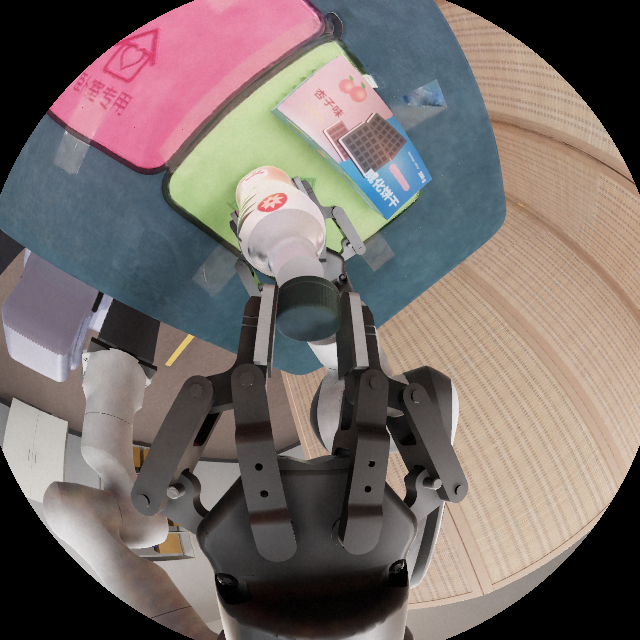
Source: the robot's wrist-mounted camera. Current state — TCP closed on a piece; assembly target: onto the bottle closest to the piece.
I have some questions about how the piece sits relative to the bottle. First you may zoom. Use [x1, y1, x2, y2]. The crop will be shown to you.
[240, 230, 350, 340]
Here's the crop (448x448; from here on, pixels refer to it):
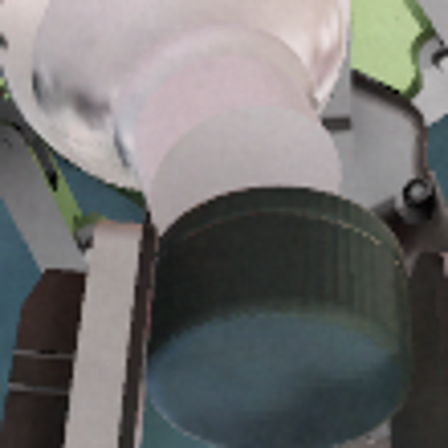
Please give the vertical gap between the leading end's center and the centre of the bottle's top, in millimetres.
17.1 mm
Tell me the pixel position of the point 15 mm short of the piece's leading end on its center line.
(278, 374)
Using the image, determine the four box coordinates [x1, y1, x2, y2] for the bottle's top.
[149, 107, 339, 267]
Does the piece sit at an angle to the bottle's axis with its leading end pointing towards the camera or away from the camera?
Towards
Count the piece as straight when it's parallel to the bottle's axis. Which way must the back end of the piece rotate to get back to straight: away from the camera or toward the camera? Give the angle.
Toward the camera, 3°
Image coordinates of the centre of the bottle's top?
(247, 192)
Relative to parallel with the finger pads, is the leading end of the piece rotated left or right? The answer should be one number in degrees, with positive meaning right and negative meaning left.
0
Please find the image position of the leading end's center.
(277, 274)
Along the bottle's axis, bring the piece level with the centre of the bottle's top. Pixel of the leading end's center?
(244, 194)
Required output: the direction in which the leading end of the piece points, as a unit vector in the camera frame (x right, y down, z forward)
[-0.04, -0.82, 0.57]
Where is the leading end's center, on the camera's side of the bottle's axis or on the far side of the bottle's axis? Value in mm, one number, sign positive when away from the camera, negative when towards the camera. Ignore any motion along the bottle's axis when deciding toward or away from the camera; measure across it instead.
0.2
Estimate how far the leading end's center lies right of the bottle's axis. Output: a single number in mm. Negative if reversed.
-0.5
